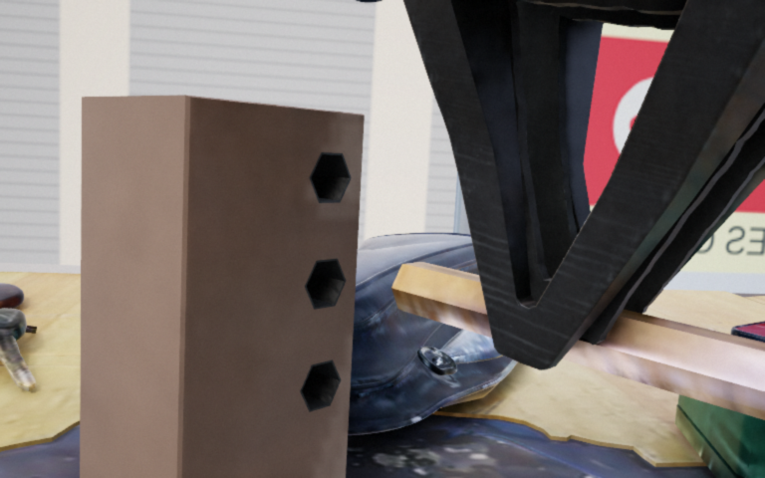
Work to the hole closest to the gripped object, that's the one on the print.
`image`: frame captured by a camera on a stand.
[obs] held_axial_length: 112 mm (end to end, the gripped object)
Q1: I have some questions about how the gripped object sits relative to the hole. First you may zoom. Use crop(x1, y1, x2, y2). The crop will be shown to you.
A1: crop(220, 160, 470, 410)
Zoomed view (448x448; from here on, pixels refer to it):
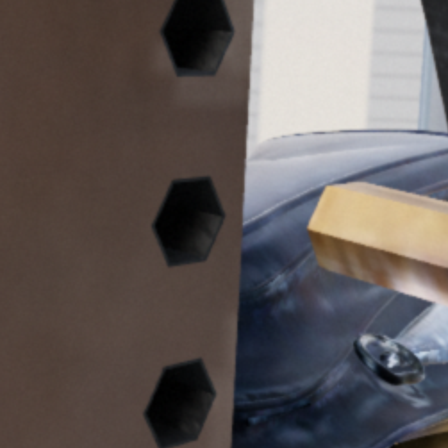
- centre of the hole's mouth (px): [189, 221]
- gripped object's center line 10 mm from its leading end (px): [400, 240]
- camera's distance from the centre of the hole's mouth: 16.8 cm
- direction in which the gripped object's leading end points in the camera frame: [-0.73, -0.16, 0.66]
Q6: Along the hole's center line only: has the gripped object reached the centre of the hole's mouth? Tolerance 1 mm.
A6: no
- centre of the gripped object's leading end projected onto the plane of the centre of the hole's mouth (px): [188, 190]
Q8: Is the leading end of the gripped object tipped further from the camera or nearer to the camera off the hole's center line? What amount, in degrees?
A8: 0°
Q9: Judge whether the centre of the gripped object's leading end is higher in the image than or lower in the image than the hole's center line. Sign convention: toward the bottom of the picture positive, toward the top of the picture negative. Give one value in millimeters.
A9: -3.8
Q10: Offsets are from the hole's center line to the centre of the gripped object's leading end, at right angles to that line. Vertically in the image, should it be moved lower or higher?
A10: Lower
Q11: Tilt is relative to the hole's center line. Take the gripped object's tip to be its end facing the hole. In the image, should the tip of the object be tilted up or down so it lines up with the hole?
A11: down
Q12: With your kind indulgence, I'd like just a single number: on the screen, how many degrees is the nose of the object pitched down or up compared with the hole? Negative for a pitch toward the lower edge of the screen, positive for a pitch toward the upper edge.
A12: +2°
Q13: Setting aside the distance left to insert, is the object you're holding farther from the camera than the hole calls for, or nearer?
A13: Nearer
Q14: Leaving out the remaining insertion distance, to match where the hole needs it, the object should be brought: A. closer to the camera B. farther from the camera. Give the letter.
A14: B
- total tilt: 2°
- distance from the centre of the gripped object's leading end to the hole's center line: 4.0 mm
